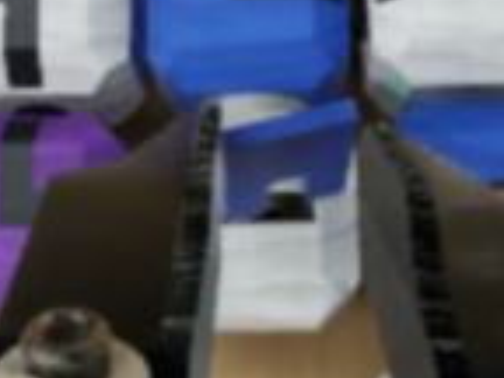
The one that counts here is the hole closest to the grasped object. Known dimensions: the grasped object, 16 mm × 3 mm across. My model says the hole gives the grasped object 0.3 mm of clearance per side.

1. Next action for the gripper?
Tilt the grasped object's top 3° to the left and 13° toward the bottom of the picture, pivoting on its bottom. Roll it 16° clockwise, as seen from its top. Shift the grasped object 4.2 mm to the left and 0.6 mm toward the top of the picture. Then push it straight in.
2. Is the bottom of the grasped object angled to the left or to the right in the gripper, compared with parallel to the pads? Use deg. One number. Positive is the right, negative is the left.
0
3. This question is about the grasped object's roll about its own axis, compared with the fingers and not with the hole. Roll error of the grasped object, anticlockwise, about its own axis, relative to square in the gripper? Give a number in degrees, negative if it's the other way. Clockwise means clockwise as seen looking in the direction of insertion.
18
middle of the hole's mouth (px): [250, 206]
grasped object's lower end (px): [282, 205]
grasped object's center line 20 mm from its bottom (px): [288, 133]
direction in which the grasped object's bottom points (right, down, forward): [-0.02, 0.44, 0.90]
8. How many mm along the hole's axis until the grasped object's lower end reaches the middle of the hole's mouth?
Can't tell exactly from nearly end-on: about 0 to 7 mm. A look from the side would help.
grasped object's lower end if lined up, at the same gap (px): [249, 200]
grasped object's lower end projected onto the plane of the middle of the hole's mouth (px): [282, 210]
